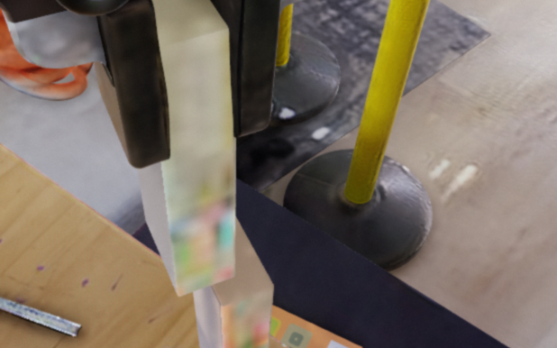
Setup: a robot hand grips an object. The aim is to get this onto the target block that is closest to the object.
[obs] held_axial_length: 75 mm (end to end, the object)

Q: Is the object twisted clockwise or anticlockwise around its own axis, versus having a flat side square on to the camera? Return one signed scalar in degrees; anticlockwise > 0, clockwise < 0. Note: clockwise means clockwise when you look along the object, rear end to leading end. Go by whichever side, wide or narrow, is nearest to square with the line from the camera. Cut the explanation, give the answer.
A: 16
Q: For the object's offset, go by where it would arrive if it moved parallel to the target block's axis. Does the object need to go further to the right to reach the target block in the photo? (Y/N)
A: Y
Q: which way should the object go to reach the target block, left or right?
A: right
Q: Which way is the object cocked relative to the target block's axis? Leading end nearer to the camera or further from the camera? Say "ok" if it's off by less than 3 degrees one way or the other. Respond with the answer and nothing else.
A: ok
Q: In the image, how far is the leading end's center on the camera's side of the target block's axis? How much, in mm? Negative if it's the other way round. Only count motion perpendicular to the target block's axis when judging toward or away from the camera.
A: 2
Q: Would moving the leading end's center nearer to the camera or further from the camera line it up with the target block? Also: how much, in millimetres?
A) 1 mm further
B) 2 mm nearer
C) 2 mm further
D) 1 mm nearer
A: C
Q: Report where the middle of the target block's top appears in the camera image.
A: (228, 258)
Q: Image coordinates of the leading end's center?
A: (189, 247)
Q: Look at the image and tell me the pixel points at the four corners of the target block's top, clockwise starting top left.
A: (184, 232), (235, 213), (275, 286), (221, 307)
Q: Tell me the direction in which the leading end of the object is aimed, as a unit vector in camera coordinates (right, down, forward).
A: [0.02, 0.60, 0.80]
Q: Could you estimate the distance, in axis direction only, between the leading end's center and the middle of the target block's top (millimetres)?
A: 10 mm
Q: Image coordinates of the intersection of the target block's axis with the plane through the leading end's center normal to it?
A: (228, 237)
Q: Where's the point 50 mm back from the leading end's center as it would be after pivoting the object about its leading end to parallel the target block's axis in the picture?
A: (173, 108)
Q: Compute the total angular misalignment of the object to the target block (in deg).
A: 1 degree
